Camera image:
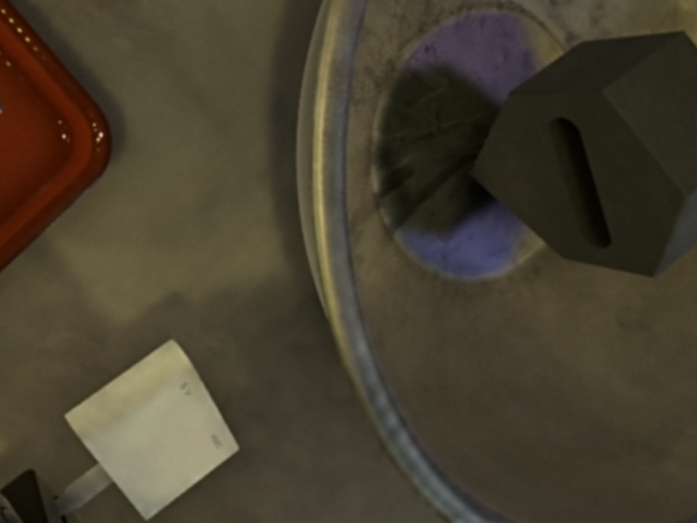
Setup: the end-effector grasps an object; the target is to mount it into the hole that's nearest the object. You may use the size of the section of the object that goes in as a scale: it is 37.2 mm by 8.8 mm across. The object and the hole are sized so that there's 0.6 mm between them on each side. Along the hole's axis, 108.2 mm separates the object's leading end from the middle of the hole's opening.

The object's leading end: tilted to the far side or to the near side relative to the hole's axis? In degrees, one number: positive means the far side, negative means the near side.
-1

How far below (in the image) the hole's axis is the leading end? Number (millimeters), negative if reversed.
-12.8

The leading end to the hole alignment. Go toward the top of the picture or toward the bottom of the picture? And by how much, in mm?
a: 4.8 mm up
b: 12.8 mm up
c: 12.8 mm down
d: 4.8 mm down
c

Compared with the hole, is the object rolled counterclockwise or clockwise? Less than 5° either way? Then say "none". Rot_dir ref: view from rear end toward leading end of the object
clockwise

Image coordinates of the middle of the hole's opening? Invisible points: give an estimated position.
(580,185)

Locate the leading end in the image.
(207,397)

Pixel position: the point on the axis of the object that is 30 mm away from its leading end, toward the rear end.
(93,481)

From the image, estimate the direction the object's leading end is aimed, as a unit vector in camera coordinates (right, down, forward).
[0.79, -0.58, 0.22]

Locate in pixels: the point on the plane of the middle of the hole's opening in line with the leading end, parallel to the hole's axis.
(550,144)
